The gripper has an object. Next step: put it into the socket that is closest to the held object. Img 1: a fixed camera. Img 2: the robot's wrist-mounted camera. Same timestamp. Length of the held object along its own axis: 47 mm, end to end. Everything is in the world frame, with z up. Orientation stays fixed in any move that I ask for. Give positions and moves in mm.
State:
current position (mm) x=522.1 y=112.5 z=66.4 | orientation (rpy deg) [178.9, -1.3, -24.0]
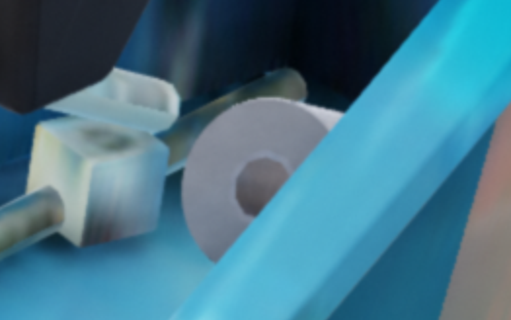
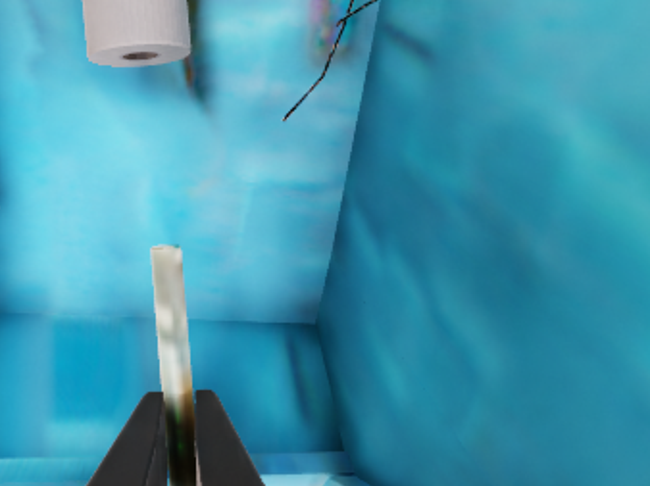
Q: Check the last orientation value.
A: [178.9, -1.3, -24.0]

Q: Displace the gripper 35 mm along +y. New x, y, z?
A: x=522.1 y=147.5 z=66.4
